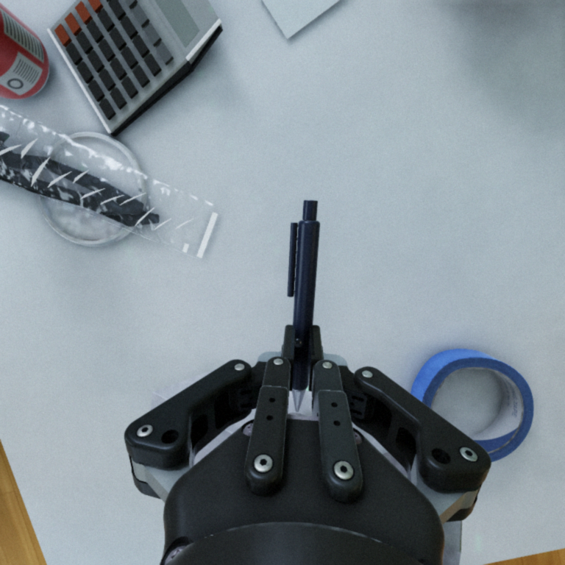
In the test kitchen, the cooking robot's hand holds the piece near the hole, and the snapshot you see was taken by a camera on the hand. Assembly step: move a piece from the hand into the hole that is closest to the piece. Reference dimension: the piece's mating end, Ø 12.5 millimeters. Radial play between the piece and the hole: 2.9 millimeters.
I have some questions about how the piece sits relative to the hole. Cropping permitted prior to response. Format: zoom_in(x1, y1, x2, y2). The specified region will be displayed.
zoom_in(240, 340, 340, 440)
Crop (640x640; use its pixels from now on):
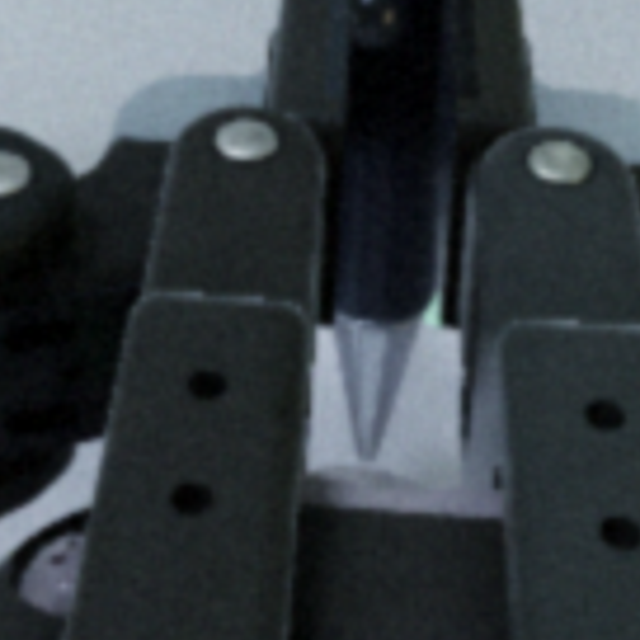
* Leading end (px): [366, 458]
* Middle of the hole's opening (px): [365, 511]
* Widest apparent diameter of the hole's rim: 176 px
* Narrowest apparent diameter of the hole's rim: 92 px
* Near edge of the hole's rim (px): [360, 559]
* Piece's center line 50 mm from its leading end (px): [394, 23]
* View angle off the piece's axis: 53 degrees
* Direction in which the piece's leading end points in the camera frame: [-0.04, 0.97, 0.25]
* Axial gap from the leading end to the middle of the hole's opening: 4.3 mm
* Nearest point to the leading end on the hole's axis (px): [370, 472]
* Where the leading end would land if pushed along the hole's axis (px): [362, 497]

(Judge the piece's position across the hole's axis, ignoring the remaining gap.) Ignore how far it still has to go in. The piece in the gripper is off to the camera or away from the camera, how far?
Away from the camera, 2.8 mm.

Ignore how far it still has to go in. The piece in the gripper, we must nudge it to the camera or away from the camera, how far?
To the camera, 2.8 mm.

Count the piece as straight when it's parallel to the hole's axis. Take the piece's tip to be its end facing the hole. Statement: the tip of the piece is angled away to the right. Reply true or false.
true

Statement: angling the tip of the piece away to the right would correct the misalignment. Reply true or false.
false

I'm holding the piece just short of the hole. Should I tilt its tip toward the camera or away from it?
Toward the camera.

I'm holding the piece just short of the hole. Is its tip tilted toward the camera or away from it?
Away from the camera.
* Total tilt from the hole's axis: 10 degrees
